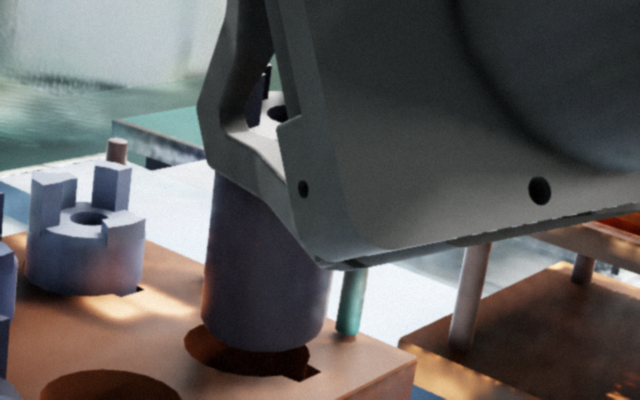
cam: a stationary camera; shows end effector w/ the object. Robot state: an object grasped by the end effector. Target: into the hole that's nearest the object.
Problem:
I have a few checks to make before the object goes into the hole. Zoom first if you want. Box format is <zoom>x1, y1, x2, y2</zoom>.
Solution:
<zoom>110, 80, 420, 390</zoom>
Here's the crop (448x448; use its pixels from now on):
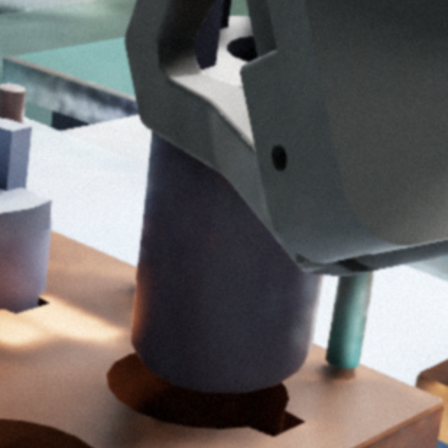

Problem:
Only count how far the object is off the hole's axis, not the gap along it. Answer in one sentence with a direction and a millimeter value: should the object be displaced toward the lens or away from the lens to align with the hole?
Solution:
It should be displaced 2.7 mm toward the lens.

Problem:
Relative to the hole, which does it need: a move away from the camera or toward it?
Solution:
toward

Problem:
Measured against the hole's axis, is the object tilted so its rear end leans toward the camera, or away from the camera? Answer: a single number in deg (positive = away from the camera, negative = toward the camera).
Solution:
-9

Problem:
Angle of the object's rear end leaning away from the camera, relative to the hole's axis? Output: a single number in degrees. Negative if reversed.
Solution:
-9

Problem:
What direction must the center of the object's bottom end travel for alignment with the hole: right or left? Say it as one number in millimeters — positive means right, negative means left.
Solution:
-0.5
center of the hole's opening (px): (209, 390)
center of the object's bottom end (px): (218, 345)
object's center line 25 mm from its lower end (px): (236, 208)
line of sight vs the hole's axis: 65°
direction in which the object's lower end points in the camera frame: [-0.13, 0.88, 0.45]
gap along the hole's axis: 6.7 mm
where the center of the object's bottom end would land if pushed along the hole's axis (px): (213, 383)
